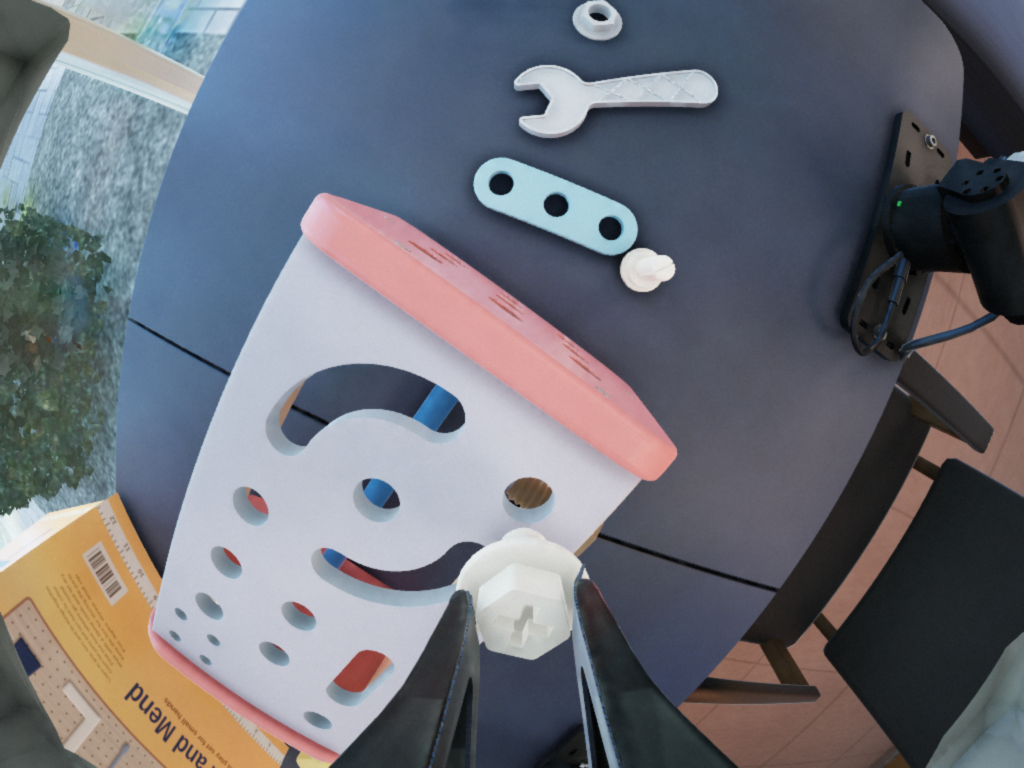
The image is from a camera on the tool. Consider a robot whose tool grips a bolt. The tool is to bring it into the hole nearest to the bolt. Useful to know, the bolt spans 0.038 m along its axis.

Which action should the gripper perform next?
Swing the bolt's tail end 3° farther from the camera, pivoting on its leading end. Shift the bolt 1.6 mm right and 12.0 mm closer to the camera. Then guide it straight in.
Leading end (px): (522, 544)
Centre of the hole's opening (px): (528, 501)
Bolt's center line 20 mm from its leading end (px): (522, 583)
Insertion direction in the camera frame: [0.04, -0.22, 0.97]
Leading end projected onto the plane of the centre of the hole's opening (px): (522, 535)
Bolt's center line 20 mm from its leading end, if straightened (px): (521, 586)
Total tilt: 3°
